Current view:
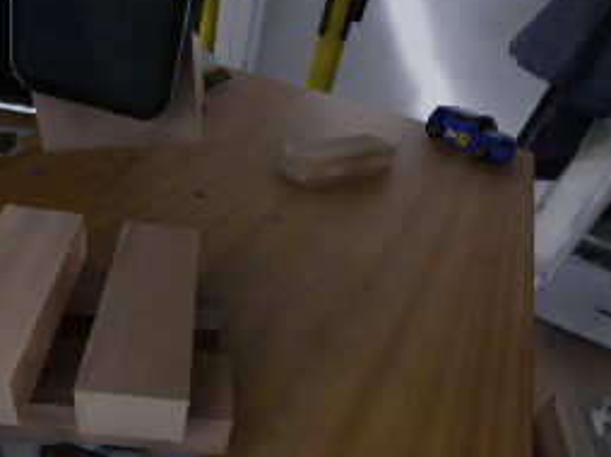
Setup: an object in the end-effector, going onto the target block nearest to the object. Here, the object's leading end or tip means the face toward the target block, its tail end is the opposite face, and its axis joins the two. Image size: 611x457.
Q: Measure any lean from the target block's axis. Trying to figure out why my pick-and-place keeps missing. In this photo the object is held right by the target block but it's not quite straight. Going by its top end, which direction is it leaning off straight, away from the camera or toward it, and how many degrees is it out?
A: Away from the camera, 11°
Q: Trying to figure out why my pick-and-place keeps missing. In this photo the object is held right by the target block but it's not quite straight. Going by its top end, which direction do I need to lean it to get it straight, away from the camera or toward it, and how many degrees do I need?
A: Toward the camera, 11°
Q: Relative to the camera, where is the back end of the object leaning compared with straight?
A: Away from the camera
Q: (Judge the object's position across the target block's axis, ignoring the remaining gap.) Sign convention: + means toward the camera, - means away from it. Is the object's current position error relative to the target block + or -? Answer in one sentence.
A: The error is -.
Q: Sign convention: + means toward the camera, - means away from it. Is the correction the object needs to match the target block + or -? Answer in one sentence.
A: The correction is +.
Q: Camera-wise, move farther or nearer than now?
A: Nearer
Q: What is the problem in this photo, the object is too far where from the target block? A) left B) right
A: A
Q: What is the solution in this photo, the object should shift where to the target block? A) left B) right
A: B
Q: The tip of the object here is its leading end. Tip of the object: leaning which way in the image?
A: Right
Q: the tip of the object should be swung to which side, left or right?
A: left
